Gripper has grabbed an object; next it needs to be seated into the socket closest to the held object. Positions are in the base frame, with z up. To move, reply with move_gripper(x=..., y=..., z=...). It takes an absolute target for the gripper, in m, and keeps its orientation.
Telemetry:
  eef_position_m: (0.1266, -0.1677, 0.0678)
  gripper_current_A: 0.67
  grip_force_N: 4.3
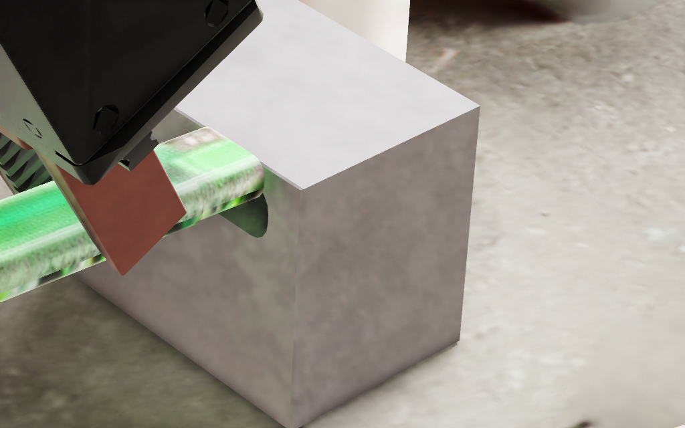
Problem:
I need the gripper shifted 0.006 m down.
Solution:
move_gripper(x=0.1266, y=-0.1677, z=0.0618)
